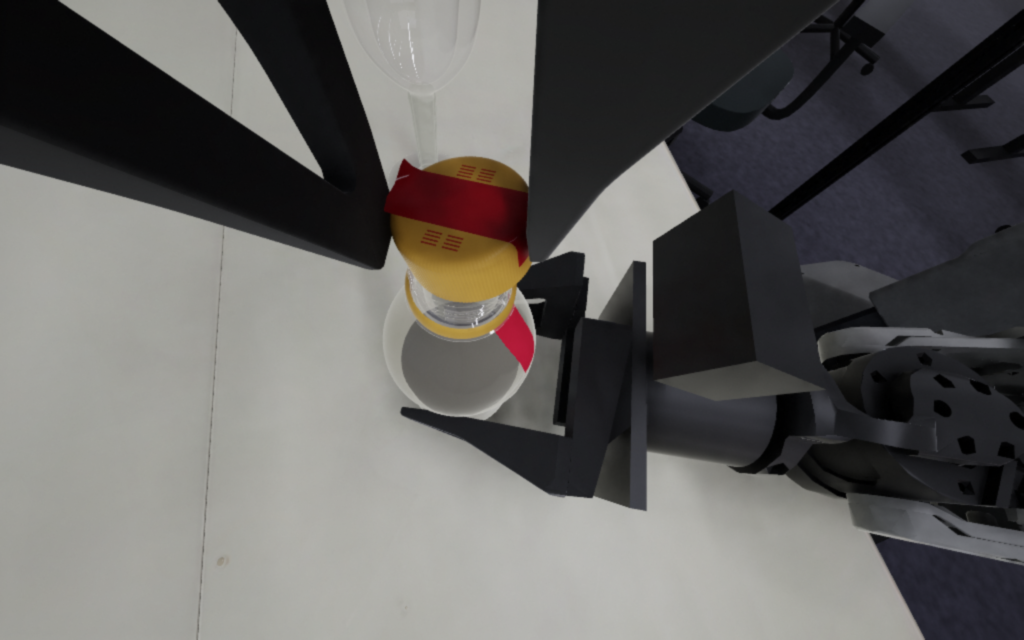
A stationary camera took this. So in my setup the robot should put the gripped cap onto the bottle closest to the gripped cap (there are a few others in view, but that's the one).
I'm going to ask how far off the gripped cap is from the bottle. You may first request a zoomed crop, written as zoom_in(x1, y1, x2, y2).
zoom_in(370, 170, 610, 410)
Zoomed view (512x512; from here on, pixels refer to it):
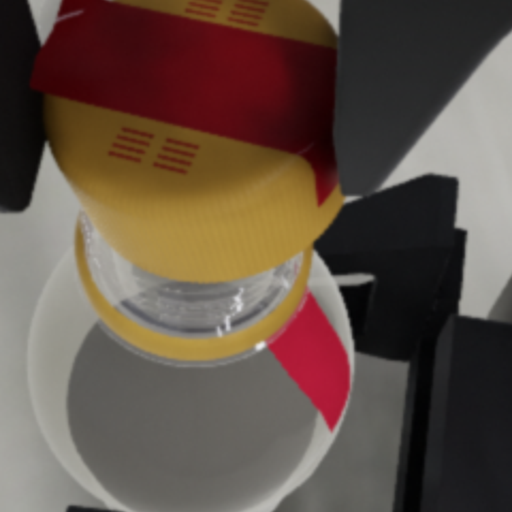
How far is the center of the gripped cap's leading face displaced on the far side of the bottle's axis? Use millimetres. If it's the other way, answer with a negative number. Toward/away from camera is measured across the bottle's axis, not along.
0.1
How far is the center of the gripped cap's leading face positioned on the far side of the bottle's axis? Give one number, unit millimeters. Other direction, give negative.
0.1
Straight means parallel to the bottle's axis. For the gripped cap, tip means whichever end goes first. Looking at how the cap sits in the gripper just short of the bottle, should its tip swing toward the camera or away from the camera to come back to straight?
Its tip should swing 2° away from the camera.
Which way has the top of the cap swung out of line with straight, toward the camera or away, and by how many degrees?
Away from the camera, 2°
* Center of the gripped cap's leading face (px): (217, 160)
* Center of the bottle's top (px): (196, 188)
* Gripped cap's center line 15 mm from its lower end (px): (186, 58)
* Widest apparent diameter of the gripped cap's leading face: 275 px
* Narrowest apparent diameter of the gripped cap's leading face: 222 px
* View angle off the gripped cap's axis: 38°
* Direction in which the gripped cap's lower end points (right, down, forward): [0.07, 0.40, 0.91]
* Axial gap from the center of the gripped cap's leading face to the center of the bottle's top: 5.5 mm
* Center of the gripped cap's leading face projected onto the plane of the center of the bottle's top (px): (215, 188)
